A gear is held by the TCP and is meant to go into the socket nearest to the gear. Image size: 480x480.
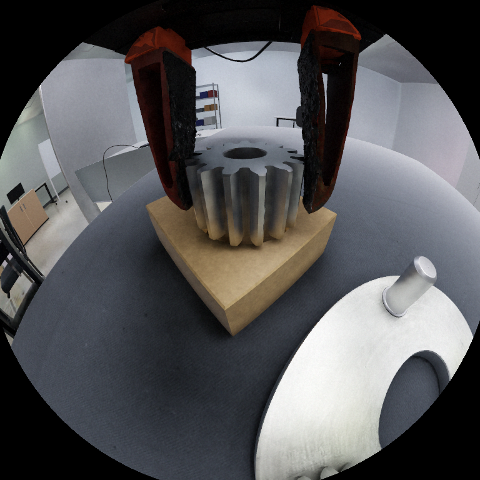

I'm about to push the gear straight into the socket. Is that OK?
Not yet. Shift the gear 3.2 mm further from the camera. Then slide it straight in.
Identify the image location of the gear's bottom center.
(246, 211)
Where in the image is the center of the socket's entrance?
(245, 210)
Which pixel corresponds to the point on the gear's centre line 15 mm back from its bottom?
(245, 178)
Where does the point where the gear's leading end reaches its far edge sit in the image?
(245, 188)
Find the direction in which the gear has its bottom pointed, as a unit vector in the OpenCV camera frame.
[0.04, 0.72, 0.70]
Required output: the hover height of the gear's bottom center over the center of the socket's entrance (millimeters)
2.1
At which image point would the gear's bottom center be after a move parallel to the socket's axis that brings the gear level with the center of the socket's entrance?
(246, 215)
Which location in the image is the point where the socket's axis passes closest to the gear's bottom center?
(245, 206)
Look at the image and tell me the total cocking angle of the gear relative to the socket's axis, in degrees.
1
